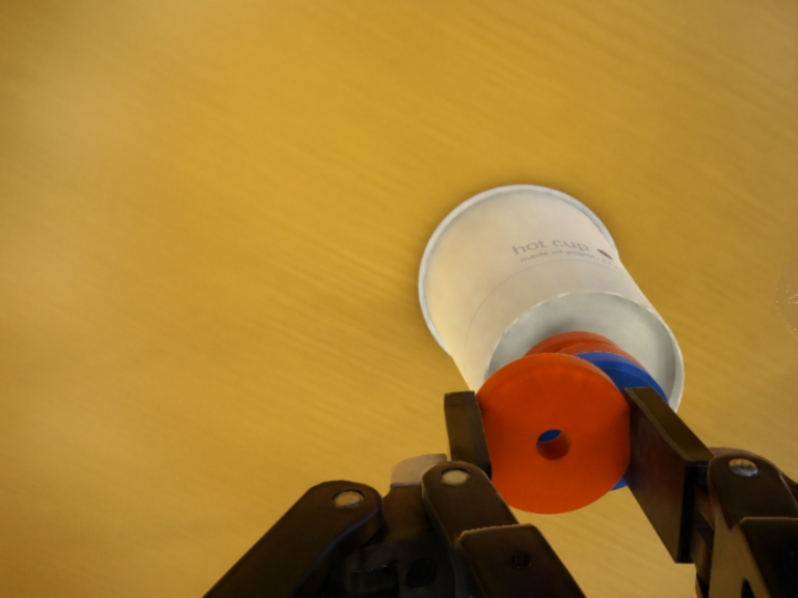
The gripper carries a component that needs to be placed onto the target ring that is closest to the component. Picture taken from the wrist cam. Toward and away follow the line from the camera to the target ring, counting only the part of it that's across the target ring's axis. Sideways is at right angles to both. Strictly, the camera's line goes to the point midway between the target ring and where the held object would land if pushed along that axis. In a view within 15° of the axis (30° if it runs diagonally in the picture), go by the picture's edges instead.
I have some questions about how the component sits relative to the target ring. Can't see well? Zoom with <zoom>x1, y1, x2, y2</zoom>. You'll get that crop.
<zoom>280, 178, 700, 598</zoom>
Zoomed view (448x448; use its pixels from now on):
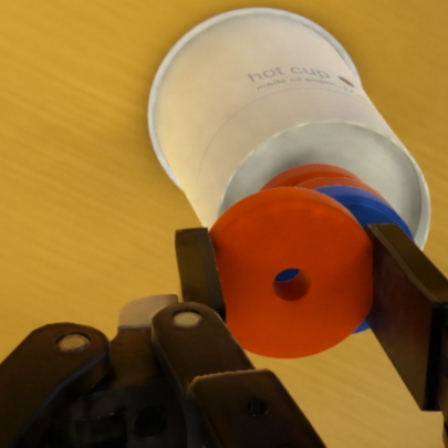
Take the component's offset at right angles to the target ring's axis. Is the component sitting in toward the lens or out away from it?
in
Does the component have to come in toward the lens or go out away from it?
out
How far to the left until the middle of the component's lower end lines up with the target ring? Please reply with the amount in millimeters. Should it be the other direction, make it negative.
-11.2
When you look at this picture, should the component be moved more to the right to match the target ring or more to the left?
right
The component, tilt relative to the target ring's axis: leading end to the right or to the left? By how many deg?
right, 1°
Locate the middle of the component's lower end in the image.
[282, 263]
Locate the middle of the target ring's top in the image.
[342, 270]
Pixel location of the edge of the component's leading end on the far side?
[317, 328]
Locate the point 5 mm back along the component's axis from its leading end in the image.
[286, 274]
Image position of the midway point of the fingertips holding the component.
[282, 263]
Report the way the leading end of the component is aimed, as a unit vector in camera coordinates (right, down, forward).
[0.00, -0.30, 0.96]
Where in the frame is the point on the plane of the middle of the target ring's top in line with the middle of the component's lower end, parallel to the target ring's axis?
[272, 240]
